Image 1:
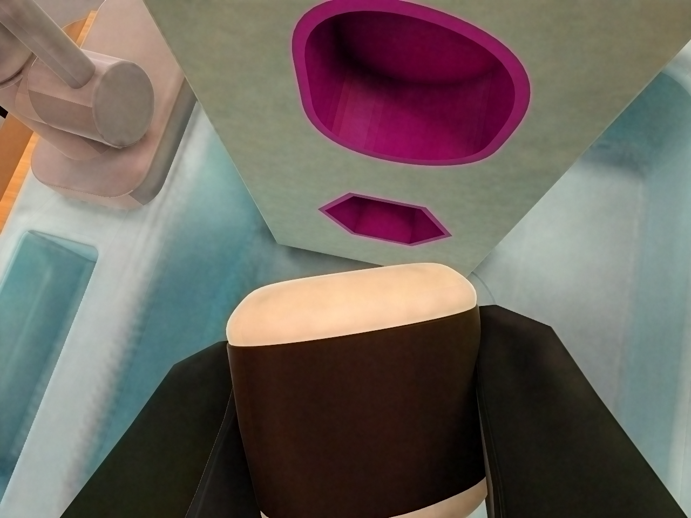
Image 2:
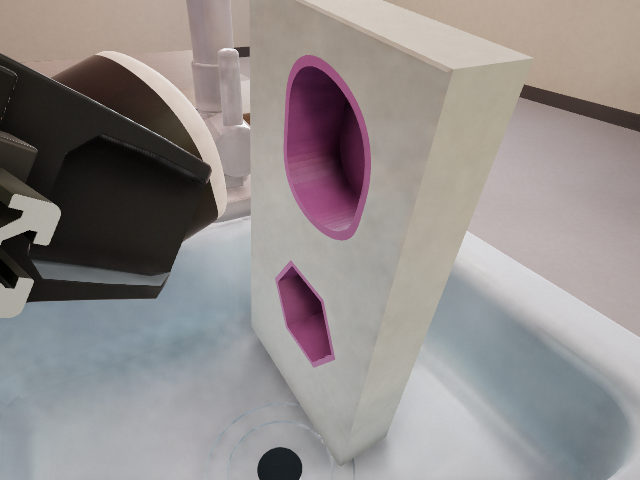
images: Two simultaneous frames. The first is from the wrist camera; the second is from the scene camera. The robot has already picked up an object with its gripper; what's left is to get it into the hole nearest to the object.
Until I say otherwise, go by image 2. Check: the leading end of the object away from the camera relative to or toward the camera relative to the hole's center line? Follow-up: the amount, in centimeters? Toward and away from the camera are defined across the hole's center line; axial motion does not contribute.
Toward, 0.36 cm

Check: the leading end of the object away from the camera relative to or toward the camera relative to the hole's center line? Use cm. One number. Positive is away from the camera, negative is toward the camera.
-0.36

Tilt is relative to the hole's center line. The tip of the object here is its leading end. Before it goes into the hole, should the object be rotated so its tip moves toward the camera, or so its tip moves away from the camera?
It should be rotated so its tip moves toward the camera.

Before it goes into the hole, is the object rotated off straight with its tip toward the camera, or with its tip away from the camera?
It's rotated with its tip away from the camera.

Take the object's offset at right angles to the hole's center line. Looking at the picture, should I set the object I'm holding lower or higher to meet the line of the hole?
lower
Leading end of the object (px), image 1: [344, 271]
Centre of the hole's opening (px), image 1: [402, 101]
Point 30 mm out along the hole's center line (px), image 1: [369, 250]
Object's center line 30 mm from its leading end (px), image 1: [373, 476]
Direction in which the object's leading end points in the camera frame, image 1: [-0.14, -0.99, 0.04]
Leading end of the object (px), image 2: [179, 132]
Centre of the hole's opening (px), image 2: [319, 152]
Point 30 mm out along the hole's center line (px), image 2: [216, 175]
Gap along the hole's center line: 3.73 cm
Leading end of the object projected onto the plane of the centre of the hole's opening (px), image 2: [318, 109]
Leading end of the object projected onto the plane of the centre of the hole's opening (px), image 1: [393, 59]

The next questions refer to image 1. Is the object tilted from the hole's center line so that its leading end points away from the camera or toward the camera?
Toward
